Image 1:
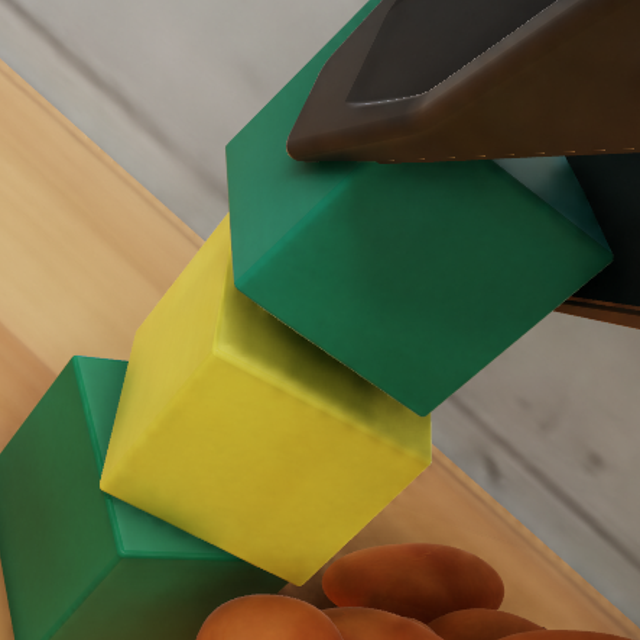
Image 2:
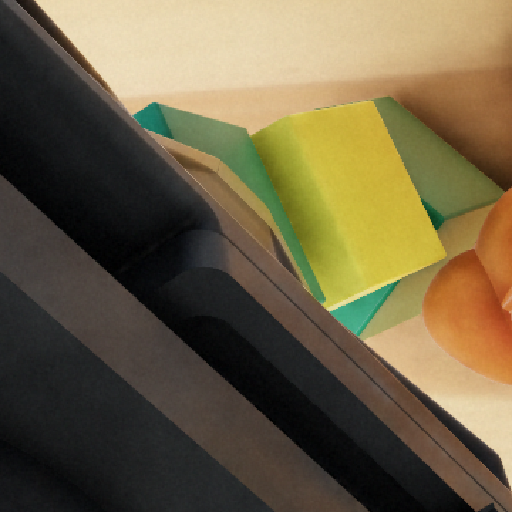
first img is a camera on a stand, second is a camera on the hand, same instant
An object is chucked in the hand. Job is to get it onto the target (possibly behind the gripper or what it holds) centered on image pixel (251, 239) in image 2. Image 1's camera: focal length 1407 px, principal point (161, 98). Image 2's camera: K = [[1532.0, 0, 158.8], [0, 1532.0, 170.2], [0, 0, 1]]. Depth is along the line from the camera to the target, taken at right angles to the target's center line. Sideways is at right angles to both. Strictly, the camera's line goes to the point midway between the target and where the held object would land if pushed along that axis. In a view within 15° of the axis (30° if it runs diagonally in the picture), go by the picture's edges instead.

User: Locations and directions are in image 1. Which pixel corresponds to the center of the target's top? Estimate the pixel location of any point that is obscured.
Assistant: (331, 322)

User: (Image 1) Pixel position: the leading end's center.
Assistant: (317, 277)

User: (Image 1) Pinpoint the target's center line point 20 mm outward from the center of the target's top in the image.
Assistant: (427, 216)

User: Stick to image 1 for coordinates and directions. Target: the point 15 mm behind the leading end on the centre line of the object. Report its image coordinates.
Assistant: (406, 195)

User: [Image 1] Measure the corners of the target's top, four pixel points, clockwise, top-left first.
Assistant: (239, 193), (433, 298), (435, 465), (212, 350)

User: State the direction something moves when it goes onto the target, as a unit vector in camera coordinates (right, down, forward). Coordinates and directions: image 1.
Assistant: [-0.47, 0.69, 0.55]

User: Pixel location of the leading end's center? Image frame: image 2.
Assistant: (208, 257)

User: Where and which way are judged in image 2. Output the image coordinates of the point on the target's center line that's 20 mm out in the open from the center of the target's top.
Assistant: (179, 261)

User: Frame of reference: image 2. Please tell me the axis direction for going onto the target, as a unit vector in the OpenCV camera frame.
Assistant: [0.56, -0.12, 0.82]

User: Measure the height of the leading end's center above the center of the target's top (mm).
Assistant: 4.9

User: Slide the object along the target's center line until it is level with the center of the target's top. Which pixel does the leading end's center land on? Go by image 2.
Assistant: (225, 251)

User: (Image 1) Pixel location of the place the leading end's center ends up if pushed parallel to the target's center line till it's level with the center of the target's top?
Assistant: (296, 302)

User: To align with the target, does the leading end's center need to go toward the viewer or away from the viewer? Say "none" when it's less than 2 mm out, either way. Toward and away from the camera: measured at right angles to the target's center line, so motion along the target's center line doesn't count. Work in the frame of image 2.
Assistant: toward

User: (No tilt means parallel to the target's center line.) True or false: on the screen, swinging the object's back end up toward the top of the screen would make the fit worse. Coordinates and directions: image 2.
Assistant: True

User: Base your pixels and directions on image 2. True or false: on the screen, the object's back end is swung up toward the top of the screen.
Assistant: True

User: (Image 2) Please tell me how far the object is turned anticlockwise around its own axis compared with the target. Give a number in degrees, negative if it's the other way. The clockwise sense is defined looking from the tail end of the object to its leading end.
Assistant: 4

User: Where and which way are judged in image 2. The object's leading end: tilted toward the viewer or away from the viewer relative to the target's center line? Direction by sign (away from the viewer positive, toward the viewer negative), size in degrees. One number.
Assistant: 9

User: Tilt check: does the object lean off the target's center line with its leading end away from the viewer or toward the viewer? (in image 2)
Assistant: away
